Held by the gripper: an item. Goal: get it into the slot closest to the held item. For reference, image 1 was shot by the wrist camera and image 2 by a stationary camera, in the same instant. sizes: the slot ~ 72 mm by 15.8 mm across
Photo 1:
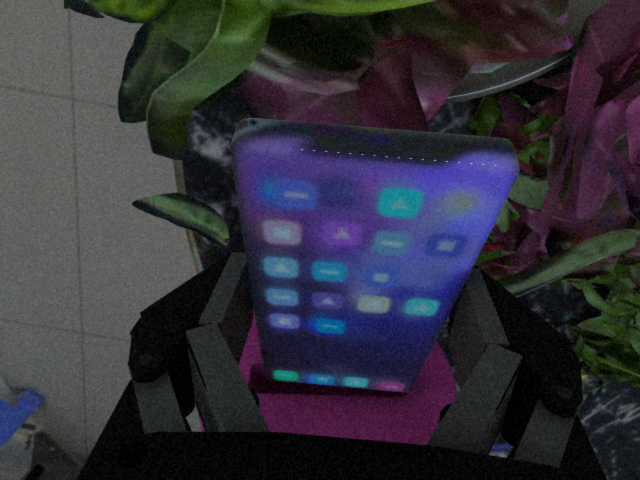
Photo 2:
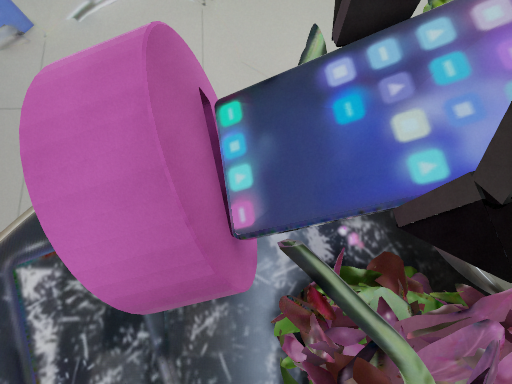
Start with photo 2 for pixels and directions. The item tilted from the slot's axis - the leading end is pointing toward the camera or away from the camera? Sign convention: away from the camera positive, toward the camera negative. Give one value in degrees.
12

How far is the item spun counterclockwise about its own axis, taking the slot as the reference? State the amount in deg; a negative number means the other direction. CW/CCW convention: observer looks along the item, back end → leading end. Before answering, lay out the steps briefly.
Across its leading end, its midline runs from (217, 106) to (237, 239)
Matched to the slot, that would run from (216, 105) to (238, 239)
So it's rolled about 2° clockwise
Final answer: -2
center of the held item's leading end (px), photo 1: (337, 376)
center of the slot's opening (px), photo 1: (327, 379)
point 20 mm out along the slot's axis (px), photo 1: (326, 353)
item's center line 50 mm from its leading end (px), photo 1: (346, 323)
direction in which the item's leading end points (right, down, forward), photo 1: [-0.03, 0.62, 0.79]
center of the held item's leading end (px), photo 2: (226, 168)
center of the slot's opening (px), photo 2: (219, 160)
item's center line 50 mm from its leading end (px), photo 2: (336, 133)
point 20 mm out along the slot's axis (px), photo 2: (260, 148)
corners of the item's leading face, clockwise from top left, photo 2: (212, 101), (222, 111), (242, 239), (231, 239)
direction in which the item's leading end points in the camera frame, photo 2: [-0.91, 0.25, 0.34]
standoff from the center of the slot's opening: 2.6 mm
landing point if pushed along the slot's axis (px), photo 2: (221, 170)
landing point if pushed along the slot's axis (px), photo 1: (337, 379)
